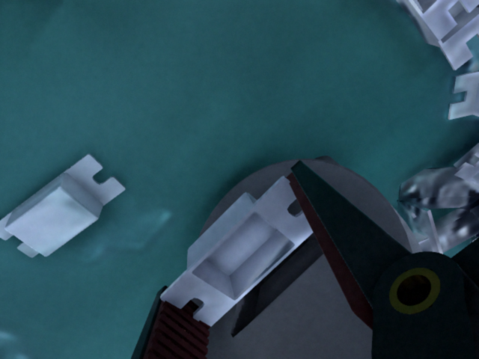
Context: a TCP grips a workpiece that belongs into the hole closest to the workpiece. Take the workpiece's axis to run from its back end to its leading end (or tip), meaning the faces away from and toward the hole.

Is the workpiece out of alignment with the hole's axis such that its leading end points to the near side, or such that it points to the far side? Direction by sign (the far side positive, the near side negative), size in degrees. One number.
-21
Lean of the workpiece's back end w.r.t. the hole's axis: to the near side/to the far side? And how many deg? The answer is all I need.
far side, 21°
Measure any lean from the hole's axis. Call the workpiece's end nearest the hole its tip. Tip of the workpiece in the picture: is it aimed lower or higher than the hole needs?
lower
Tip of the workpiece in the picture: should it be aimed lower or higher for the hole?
higher
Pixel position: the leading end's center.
(263, 264)
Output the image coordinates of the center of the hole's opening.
(276, 271)
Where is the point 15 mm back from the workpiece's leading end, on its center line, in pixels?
(235, 243)
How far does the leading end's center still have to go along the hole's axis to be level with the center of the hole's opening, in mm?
8.5 mm
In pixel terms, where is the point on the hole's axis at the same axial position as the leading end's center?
(265, 267)
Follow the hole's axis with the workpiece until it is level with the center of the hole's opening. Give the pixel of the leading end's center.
(274, 268)
